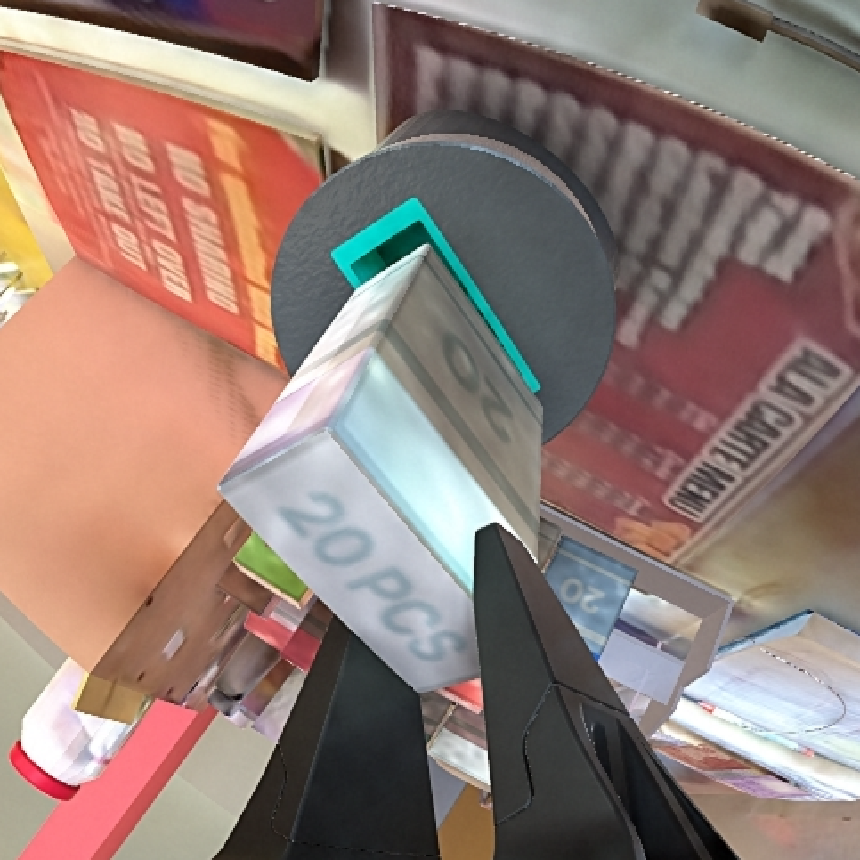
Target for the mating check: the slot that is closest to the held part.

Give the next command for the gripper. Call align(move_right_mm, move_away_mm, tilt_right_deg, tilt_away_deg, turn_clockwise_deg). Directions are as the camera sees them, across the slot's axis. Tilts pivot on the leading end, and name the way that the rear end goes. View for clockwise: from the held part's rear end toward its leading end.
align(-6.5, 3.3, 0, -3, 1)
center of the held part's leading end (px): (451, 349)
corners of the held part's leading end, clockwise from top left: (354, 289), (428, 241), (544, 408), (471, 444)
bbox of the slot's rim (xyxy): [348, 218, 523, 413]
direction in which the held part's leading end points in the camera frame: [0.21, -0.46, 0.86]
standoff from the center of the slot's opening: 24.4 mm
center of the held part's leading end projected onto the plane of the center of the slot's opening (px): (461, 318)
